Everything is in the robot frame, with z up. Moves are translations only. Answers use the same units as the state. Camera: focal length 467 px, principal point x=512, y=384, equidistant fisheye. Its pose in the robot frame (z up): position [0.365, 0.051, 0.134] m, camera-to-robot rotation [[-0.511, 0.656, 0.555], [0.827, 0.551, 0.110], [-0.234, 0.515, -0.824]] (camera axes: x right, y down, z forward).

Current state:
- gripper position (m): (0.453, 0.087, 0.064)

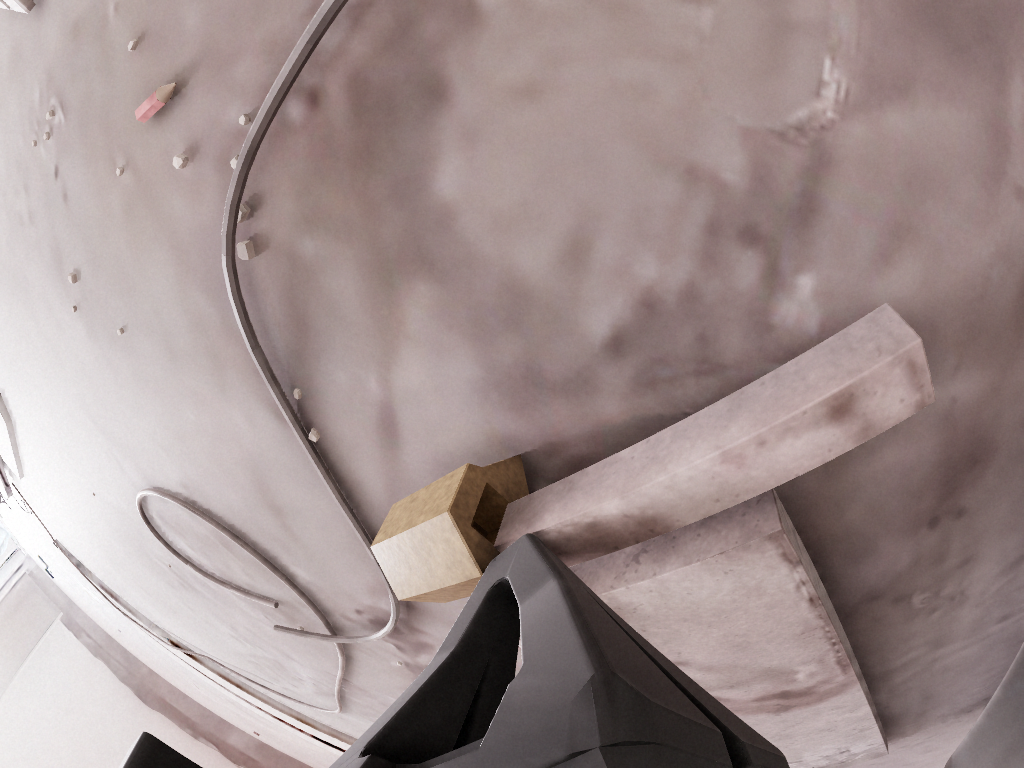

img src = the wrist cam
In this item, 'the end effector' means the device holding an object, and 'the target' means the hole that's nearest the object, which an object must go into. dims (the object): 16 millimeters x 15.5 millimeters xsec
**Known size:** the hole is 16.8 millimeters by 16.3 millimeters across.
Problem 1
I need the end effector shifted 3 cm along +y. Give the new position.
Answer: (0.453, 0.117, 0.064)
